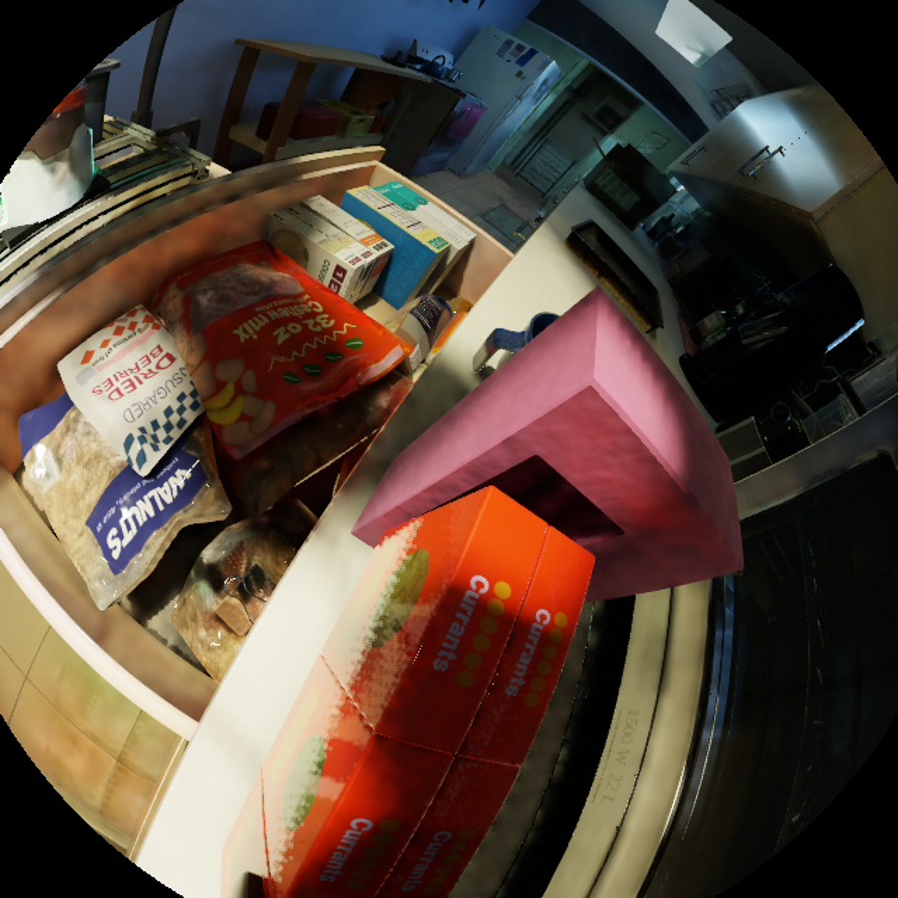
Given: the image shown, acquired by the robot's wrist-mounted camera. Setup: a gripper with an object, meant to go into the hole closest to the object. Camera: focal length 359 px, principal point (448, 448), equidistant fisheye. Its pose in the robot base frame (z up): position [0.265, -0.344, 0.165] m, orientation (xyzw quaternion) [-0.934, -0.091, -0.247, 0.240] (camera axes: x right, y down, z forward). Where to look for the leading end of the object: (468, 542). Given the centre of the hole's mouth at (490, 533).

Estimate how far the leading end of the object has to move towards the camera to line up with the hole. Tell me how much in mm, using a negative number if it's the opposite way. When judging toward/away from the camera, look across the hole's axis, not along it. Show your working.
Leading end at (468, 542), hole at (490, 533)
Gap along the axis ≈ 5.2 mm
Pushed straight in, it lands at (473, 528)
Its miss has a component of 1.3 px away from the camera
Scale that way ≈ 1.45 px/mm
Offset = 1.3 / 1.45 = 0.9 mm
=> 0.9

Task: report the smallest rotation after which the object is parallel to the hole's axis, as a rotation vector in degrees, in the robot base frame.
[-6, 2, -1]

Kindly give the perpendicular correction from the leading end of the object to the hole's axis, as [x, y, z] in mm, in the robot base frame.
[4.2, -1.6, 3.4]

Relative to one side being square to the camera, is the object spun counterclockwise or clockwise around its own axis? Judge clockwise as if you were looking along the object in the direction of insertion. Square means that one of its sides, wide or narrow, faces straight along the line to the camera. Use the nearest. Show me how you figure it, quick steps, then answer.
Across its leading end, its midline runs from (421, 513) to (510, 567)
Square to the camera, that would run from (416, 520) to (520, 563)
So it's rolled about 25° clockwise
=> Clockwise

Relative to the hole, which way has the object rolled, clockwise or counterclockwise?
Counterclockwise

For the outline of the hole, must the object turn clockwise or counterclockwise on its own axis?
Clockwise

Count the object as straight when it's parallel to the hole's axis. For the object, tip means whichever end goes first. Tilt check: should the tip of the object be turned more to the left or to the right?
left

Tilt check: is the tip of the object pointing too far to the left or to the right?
right

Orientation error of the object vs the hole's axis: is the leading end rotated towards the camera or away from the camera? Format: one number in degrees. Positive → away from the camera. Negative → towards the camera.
-6

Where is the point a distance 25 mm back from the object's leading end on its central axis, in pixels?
(436, 615)

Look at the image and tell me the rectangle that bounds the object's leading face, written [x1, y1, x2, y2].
[384, 482, 597, 571]

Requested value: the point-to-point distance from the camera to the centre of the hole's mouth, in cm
11.5 cm

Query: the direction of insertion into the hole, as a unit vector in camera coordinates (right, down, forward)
[0.35, -0.71, 0.61]

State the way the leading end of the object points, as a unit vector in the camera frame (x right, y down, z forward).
[0.39, -0.76, 0.51]

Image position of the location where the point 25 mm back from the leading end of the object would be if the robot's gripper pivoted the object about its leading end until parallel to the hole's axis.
(439, 615)

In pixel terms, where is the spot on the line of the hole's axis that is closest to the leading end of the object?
(485, 547)

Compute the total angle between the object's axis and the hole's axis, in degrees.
7
